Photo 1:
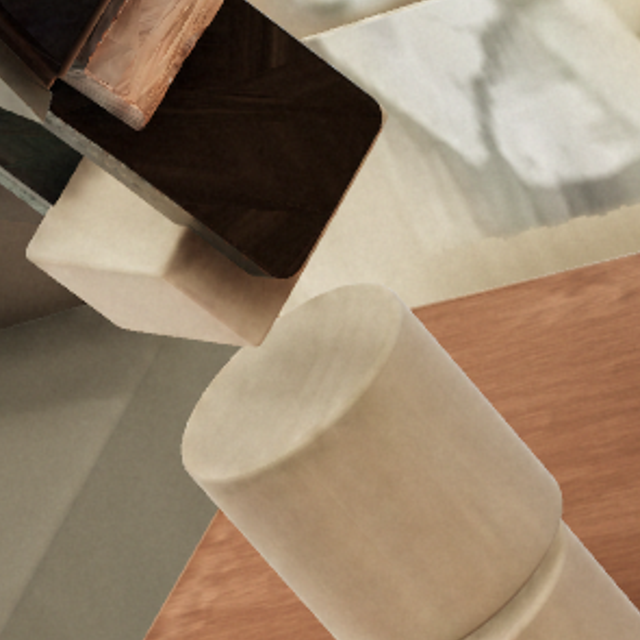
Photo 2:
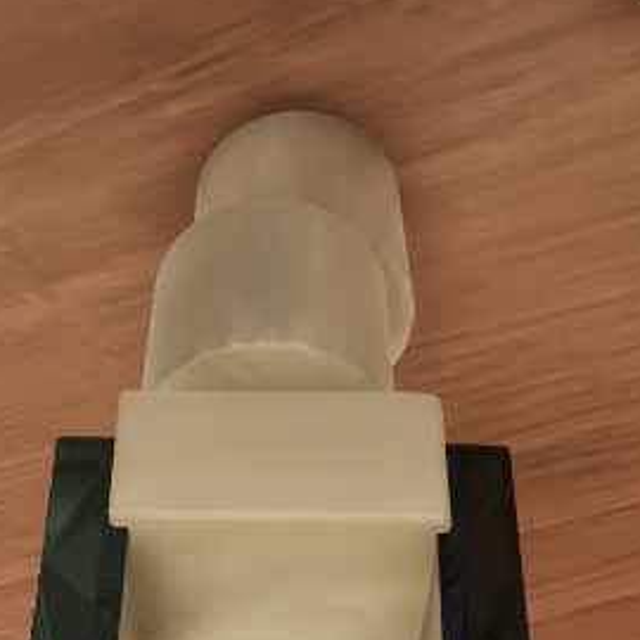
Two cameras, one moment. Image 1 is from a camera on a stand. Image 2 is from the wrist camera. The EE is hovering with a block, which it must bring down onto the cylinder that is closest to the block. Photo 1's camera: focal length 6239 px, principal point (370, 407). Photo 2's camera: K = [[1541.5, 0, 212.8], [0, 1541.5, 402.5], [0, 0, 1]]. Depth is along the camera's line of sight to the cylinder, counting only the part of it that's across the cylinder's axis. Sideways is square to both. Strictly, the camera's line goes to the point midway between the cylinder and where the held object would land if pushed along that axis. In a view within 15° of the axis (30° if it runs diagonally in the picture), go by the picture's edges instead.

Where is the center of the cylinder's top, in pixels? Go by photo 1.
(287, 377)
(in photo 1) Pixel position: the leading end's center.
(256, 221)
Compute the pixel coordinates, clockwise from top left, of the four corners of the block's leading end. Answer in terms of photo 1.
(251, 97), (398, 109), (261, 351), (118, 331)
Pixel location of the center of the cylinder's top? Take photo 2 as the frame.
(265, 447)
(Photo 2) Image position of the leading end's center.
(281, 483)
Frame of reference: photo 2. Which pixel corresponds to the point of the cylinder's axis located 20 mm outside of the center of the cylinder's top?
(263, 576)
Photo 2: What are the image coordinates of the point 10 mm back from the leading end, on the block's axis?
(281, 568)
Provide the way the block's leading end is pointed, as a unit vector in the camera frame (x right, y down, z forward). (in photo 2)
[0.03, -0.76, 0.65]
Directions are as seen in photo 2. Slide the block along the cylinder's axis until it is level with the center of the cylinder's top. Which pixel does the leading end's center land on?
(281, 388)
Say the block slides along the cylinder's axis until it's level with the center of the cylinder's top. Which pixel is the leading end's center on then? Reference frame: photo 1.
(343, 322)
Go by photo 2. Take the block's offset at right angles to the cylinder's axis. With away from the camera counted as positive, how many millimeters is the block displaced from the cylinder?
-8.1 mm
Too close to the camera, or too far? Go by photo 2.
Too close.
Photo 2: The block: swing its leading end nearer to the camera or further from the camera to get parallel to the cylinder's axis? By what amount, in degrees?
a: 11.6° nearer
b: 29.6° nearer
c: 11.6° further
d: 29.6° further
c
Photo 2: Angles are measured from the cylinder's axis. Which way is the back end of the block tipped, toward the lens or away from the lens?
Away from the lens
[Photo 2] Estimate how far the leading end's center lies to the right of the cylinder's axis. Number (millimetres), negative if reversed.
1.8
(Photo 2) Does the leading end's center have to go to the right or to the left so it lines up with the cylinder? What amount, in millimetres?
Left, 1.8 mm
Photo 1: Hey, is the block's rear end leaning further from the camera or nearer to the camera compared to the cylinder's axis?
Nearer
